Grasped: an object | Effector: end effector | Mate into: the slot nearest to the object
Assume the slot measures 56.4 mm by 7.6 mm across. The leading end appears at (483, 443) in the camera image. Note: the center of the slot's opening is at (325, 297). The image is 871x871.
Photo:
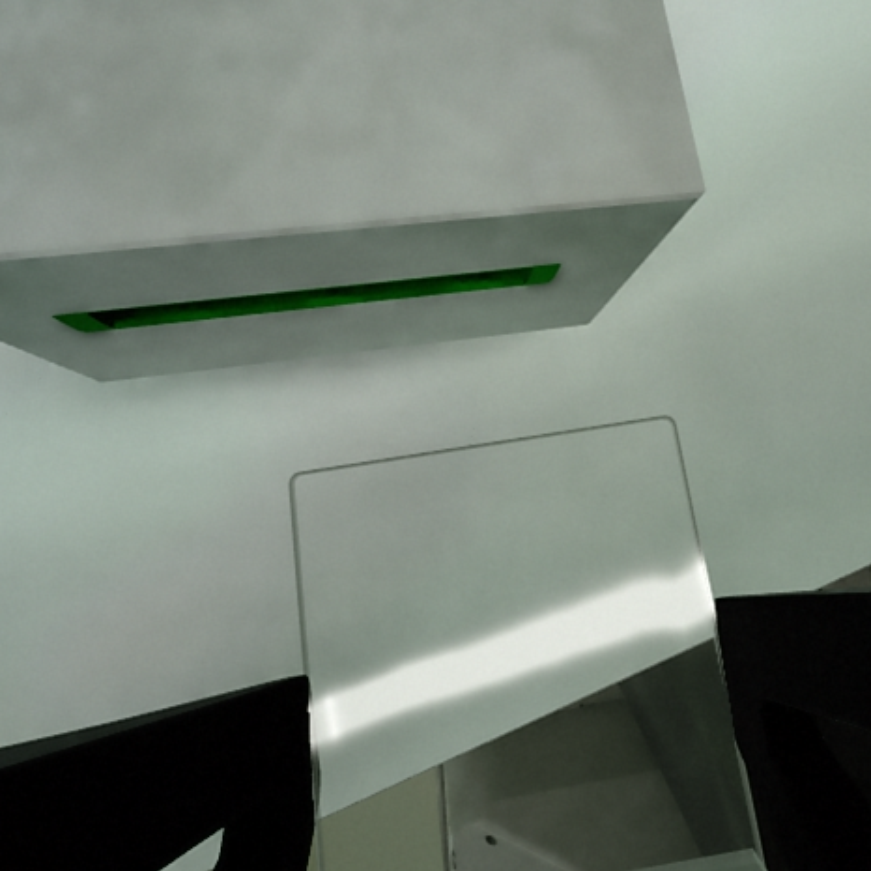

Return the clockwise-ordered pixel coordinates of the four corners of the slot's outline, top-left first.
(85, 313), (534, 267), (526, 284), (111, 328)
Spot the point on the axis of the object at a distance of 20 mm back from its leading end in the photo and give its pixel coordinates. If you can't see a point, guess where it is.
(506, 604)
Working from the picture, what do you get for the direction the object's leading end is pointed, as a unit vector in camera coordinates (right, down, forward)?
[-0.15, -0.96, 0.22]
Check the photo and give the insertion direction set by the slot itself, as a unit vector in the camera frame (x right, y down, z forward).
[-0.15, -0.96, 0.22]
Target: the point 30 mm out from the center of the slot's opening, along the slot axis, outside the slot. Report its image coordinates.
(347, 524)
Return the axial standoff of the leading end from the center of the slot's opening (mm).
22.5
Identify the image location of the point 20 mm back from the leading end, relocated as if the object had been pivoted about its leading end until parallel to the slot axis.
(506, 604)
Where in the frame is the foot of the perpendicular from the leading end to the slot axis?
(341, 465)
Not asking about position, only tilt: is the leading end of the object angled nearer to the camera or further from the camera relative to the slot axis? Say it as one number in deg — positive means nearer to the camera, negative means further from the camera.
0
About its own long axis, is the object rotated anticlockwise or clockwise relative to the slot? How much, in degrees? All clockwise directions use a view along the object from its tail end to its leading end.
7° anticlockwise
